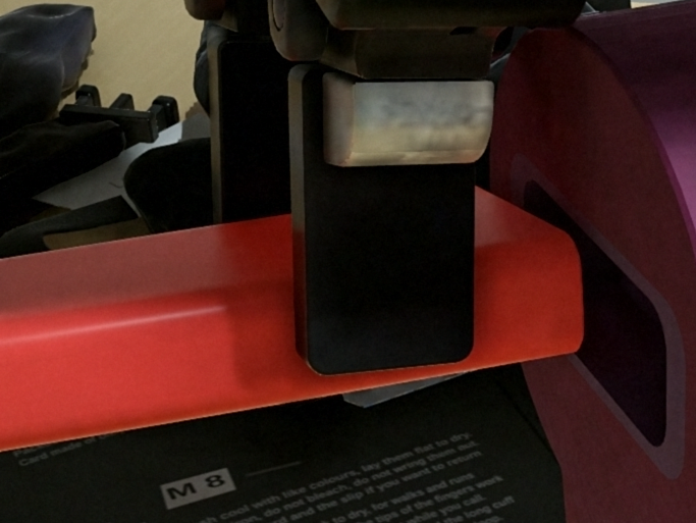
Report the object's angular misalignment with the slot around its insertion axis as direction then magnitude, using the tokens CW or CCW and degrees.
CCW 12.8

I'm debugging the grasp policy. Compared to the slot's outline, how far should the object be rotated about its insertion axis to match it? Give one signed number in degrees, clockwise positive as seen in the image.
12.8°

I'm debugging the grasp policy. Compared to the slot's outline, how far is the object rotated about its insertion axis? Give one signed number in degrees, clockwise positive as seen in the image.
-12.8°

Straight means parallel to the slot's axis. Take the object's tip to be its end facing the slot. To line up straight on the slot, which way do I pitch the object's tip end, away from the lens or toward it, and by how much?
Toward the lens, 2.9°

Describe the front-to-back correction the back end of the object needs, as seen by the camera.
Leaning away from the camera

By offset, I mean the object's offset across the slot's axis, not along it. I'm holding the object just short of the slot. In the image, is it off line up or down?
up

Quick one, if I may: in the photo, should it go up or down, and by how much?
Down, 8.1 mm

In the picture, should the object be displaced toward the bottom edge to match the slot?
Yes

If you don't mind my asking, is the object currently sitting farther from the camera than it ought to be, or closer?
farther

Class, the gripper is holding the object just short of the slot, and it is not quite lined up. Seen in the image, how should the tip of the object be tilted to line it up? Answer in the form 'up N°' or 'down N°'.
up 3.7°
